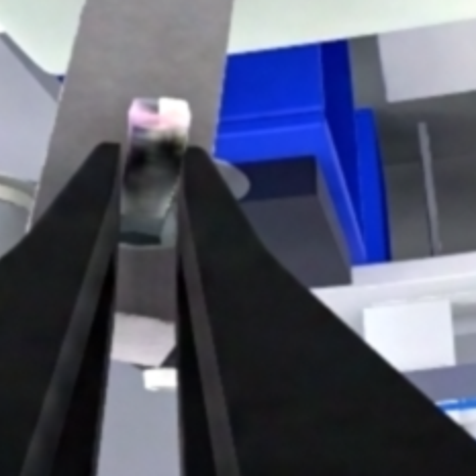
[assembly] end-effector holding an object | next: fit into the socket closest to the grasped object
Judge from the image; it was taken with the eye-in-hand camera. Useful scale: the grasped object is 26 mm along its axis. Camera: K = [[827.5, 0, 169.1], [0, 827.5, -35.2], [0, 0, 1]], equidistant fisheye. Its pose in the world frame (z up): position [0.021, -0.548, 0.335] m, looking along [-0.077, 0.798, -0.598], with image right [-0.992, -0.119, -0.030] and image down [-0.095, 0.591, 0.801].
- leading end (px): [143, 204]
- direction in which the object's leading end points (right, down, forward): [-0.10, 0.67, 0.74]
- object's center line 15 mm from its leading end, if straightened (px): [153, 166]
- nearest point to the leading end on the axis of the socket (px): [140, 218]
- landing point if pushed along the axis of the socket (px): [142, 208]
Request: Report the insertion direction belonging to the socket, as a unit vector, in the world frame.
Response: [0.00, 1.00, 0.00]
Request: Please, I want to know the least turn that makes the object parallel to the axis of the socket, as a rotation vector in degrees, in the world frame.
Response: [-6, 0, -1]
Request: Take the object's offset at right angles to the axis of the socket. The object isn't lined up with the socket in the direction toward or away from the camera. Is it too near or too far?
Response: Too far
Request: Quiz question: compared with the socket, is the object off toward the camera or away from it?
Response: Away from it
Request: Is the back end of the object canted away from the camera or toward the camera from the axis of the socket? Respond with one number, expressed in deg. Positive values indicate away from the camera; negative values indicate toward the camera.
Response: 5.3
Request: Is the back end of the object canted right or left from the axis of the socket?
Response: left
